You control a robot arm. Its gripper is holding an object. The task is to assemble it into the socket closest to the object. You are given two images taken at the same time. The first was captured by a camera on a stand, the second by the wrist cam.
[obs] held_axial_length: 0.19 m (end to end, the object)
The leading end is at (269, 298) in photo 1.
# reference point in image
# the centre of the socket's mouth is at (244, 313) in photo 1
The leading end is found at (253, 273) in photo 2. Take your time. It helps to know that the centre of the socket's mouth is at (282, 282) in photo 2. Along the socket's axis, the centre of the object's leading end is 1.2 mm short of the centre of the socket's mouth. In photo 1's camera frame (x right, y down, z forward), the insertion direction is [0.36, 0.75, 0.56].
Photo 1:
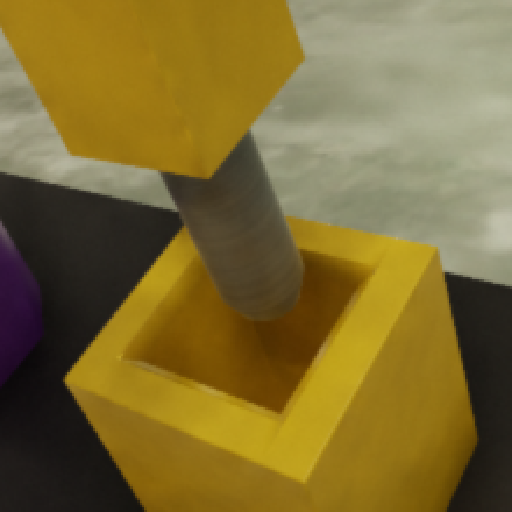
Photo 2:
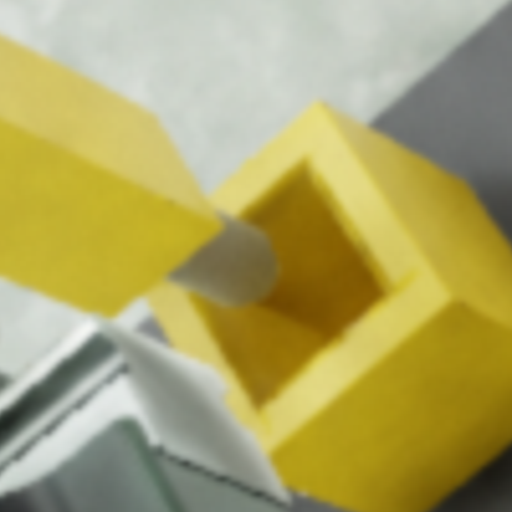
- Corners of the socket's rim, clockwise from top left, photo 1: (216, 233), (369, 269), (280, 416), (124, 356)
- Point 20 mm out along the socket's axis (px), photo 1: (177, 149)
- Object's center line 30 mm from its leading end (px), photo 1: (148, 23)
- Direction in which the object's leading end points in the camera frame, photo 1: [0.40, 0.74, 0.54]
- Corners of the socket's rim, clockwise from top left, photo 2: (178, 272), (305, 161), (392, 293), (258, 406)
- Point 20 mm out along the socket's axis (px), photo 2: (168, 228)
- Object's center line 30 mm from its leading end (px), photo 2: (85, 195)
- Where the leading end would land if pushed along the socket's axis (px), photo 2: (260, 276)
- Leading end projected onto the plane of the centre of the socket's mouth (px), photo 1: (272, 307)

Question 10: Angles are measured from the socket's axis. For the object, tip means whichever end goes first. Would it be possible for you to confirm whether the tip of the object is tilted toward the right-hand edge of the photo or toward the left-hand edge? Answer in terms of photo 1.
It is tilted toward the right-hand edge.

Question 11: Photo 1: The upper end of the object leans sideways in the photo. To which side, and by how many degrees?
Left, 2°

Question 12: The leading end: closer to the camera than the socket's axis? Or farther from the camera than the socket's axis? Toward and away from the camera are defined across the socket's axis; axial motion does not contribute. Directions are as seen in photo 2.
Farther

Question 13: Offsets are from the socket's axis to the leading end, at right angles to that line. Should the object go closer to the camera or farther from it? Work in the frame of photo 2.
Closer
